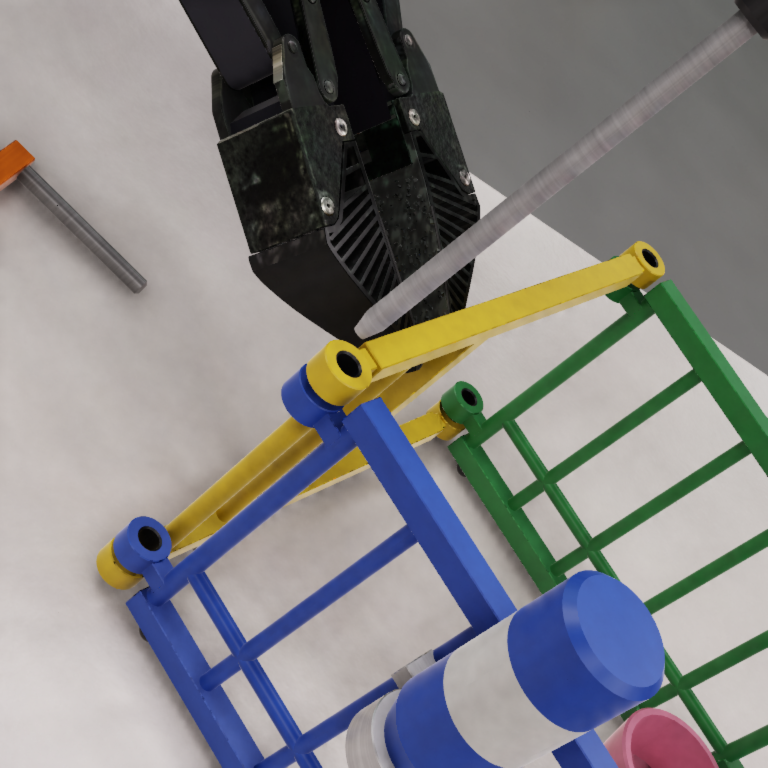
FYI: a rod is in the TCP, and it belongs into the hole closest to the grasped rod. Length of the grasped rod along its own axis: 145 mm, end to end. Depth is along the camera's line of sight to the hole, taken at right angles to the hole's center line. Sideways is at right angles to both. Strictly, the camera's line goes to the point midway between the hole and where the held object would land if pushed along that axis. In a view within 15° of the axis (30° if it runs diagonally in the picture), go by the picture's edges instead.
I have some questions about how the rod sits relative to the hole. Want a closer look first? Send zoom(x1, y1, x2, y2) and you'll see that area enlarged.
zoom(280, 240, 460, 420)
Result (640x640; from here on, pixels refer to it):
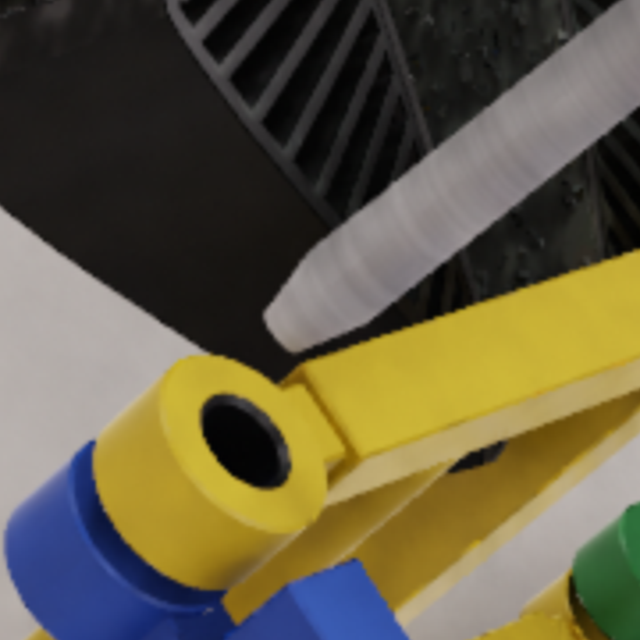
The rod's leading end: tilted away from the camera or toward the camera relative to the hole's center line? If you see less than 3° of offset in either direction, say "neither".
Toward
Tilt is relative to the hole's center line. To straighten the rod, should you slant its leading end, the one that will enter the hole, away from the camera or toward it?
away
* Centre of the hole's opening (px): (246, 440)
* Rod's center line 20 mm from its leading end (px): (510, 149)
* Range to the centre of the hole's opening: 34.2 cm
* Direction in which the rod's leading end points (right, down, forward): [-0.74, 0.58, 0.35]
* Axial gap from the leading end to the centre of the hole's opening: 7.6 mm
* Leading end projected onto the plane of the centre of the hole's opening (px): (213, 393)
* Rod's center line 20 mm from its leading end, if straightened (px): (473, 161)
